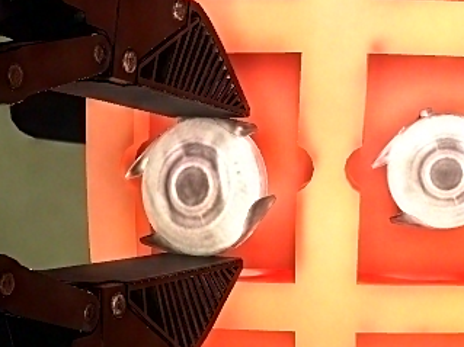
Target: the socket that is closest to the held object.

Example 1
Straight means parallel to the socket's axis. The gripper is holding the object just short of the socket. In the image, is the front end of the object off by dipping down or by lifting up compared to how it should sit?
down
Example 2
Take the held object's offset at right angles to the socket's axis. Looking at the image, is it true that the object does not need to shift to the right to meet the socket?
Yes
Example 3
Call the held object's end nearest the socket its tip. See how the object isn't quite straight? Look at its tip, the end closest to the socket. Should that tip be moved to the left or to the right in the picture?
Left
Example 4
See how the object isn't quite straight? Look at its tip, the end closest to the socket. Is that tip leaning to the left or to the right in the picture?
Right
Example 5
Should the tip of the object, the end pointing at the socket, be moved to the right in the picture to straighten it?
No
